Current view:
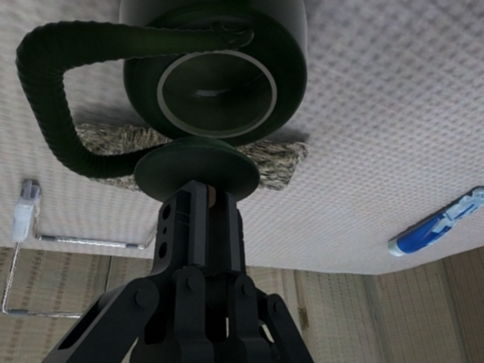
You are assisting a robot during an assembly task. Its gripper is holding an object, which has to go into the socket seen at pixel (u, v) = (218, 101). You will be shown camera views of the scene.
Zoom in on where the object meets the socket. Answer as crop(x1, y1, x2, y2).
crop(90, 30, 300, 240)
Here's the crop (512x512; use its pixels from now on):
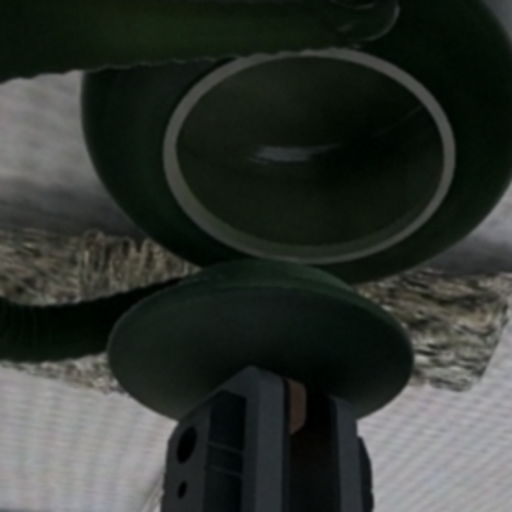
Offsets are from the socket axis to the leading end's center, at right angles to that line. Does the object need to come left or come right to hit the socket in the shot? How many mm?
Right, 9.7 mm
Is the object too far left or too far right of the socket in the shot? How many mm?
Left, 9.7 mm
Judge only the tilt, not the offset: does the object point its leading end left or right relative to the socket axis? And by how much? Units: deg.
right, 1°
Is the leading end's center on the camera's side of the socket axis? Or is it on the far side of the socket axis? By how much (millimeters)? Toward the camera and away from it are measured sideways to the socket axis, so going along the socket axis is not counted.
far side, 24.5 mm
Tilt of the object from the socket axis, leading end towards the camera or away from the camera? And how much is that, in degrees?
towards, 1°
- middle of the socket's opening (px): [312, 173]
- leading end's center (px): [266, 319]
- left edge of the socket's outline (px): [175, 171]
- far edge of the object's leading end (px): [269, 368]
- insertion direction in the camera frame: [-0.07, -0.86, 0.50]
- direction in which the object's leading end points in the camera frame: [-0.05, -0.87, 0.48]
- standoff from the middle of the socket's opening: 17.7 mm
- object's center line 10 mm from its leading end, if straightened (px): [266, 359]
